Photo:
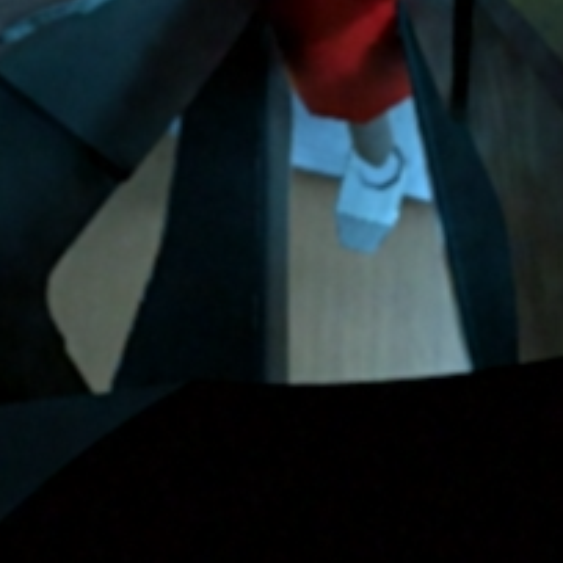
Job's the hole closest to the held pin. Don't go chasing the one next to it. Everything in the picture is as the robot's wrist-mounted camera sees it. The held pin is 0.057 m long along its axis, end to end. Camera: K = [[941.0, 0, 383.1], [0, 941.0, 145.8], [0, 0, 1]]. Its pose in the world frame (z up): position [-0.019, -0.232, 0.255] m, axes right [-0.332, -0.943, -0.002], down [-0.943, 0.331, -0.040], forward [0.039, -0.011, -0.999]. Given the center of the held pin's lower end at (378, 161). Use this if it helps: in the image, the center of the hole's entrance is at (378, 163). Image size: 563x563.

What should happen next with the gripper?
Swing the held pin's upper end 5.3° right and 22.1° down in the image, pivoting on its bottom. Then slide it straight in.
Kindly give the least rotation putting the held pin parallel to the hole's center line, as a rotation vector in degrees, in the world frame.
[-2, -23, 0]
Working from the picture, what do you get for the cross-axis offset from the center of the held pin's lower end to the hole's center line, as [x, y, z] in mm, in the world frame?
[0.5, 0.1, 0.0]
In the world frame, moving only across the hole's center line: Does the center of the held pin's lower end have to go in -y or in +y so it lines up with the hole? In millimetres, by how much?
0.1 mm +y
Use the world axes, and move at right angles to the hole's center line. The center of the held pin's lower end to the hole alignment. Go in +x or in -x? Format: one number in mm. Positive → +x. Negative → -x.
0.5
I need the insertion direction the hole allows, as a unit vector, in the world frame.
[0.00, 0.00, -1.00]
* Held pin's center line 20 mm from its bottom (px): (361, 94)
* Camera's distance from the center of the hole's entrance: 16.7 cm
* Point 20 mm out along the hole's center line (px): (377, 160)
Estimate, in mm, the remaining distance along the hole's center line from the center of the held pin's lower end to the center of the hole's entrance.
Can't tell exactly when looking along the axis: about 26 to 44 mm. A look from the side would settle it.
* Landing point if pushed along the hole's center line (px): (379, 166)
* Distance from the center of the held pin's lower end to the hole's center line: 0.5 mm
